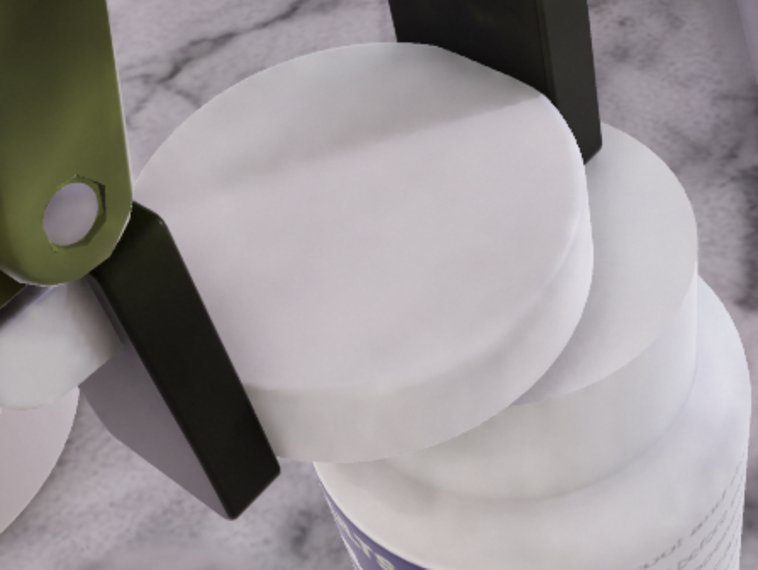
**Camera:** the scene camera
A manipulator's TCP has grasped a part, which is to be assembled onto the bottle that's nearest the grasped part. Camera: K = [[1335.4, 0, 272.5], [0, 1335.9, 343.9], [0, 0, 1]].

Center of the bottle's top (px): [494, 244]
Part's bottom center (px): [361, 272]
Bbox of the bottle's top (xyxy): [304, 108, 696, 405]
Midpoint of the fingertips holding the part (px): [361, 301]
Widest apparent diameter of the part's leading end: 453 px
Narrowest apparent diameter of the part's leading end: 340 px
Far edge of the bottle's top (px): [459, 113]
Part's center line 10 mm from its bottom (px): [342, 206]
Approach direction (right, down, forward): [0.23, 0.59, 0.77]
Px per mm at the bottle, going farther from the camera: 7.2
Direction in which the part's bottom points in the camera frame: [0.24, 0.60, 0.77]
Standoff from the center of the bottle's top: 3 mm
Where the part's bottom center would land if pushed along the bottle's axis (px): [367, 290]
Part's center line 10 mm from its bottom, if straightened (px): [343, 207]
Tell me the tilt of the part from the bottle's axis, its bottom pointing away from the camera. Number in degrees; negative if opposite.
-1
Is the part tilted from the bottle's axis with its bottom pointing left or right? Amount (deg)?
1 degree right
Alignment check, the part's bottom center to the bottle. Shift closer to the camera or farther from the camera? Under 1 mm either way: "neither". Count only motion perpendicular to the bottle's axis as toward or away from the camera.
Farther
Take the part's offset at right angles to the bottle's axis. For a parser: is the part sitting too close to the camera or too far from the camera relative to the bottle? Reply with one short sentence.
It is too close to the camera.
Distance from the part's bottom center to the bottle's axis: 14 mm
